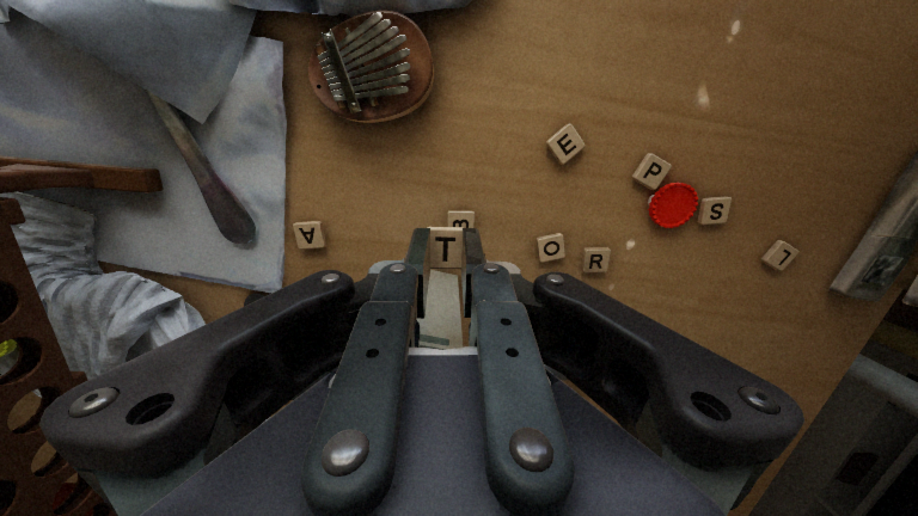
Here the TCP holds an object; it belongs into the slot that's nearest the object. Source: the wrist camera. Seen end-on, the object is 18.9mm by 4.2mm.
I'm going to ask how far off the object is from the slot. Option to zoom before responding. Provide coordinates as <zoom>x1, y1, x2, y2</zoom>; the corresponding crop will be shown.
<zoom>340, 200, 520, 380</zoom>
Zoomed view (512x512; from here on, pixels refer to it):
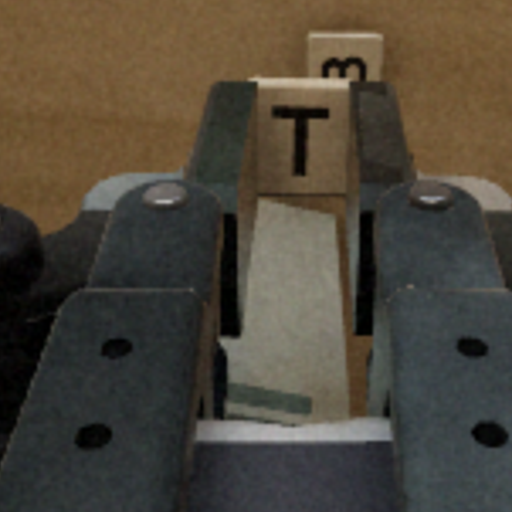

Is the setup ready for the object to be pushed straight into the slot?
No. Tilt the object's tail end 12 deg to the right and 3 deg toward the viewer, pivoting on its leading end. Shift the object 6.3 mm toward the viewer. Then guide it straight in.

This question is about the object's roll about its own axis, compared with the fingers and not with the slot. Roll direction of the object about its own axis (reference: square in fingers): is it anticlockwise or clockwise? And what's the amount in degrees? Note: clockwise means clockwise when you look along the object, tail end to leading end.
0 deg

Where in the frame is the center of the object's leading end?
(301, 194)

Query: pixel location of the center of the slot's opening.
(252, 395)

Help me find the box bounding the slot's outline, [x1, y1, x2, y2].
[190, 375, 310, 417]

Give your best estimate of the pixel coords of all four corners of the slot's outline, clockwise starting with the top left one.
(194, 375), (310, 396), (310, 417), (190, 394)

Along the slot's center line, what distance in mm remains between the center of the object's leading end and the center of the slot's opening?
35.1 mm

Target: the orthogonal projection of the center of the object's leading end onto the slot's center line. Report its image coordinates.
(297, 208)

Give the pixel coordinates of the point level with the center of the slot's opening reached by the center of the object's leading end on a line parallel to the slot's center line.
(257, 375)
